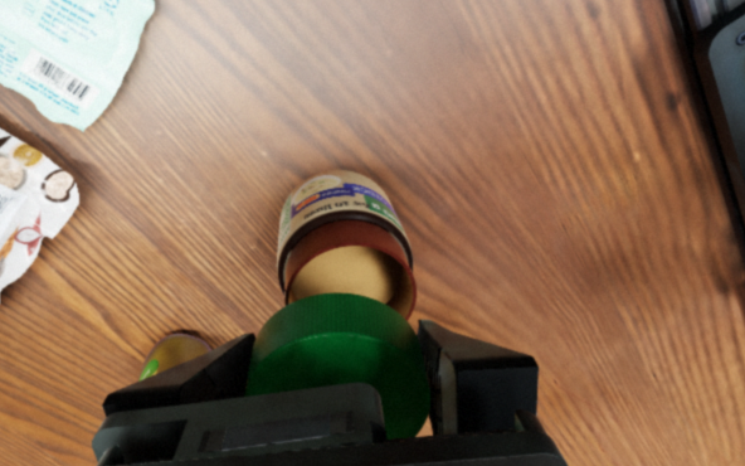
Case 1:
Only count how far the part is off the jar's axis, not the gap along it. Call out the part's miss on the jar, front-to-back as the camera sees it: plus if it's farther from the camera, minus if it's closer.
+8 mm
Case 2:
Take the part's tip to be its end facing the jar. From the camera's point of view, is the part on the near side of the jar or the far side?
The far side.
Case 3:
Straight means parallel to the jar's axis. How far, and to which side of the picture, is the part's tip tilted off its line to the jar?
4° to the right
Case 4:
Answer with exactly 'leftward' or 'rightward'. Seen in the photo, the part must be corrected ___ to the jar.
rightward
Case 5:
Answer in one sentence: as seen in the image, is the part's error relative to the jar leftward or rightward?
Its error is leftward.
